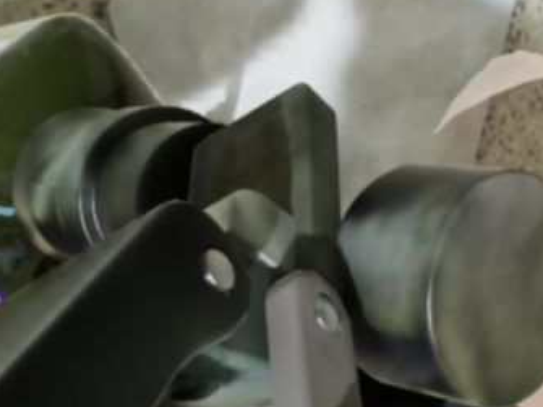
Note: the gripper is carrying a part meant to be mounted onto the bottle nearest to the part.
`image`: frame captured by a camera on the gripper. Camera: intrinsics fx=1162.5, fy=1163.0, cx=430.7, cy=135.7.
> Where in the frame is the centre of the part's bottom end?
(405,272)
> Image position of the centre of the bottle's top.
(213,202)
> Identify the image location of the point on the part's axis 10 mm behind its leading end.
(459,280)
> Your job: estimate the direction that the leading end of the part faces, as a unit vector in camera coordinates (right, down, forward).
[-0.72, -0.03, 0.69]
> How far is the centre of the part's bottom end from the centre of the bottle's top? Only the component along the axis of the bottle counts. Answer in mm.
34 mm
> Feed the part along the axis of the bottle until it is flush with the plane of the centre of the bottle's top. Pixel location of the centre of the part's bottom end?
(284,249)
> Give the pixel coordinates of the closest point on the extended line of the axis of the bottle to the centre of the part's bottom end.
(327,216)
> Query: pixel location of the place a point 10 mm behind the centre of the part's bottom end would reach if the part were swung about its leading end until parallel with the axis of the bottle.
(449,280)
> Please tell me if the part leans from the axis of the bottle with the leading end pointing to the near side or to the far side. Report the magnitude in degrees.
near side, 11°
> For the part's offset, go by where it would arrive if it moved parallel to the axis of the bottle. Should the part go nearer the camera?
Yes
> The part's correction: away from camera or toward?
Toward the camera.
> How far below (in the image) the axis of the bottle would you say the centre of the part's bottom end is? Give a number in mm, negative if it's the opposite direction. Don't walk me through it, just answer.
6
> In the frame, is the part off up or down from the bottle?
down
